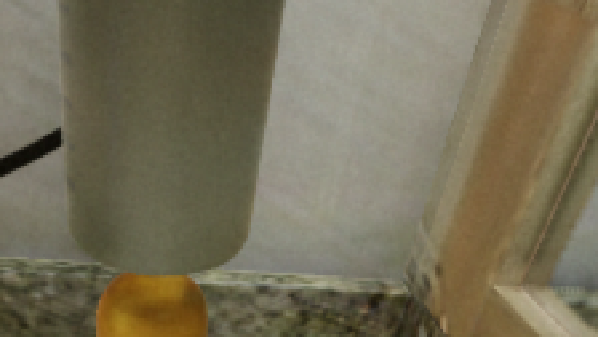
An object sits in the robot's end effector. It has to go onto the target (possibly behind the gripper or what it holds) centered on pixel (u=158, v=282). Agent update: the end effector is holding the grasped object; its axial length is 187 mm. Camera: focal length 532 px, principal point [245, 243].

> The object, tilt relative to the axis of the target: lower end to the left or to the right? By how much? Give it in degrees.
1° right
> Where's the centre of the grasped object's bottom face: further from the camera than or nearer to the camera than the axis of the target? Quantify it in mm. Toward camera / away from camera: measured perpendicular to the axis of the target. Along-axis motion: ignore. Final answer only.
0.1 mm nearer
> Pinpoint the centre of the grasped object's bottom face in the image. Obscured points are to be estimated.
[160, 229]
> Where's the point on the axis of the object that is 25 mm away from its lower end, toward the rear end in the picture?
[164, 150]
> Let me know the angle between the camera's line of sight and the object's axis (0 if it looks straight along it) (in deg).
60
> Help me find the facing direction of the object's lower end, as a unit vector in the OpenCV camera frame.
[-0.13, 0.85, 0.51]
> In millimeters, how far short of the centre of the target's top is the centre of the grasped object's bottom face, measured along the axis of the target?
18.7 mm
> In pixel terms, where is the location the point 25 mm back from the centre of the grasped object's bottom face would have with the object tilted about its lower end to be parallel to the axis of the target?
[165, 148]
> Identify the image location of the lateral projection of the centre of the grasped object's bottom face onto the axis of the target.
[162, 229]
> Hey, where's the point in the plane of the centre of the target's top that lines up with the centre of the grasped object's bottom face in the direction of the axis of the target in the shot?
[156, 282]
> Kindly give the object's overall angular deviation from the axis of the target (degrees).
3
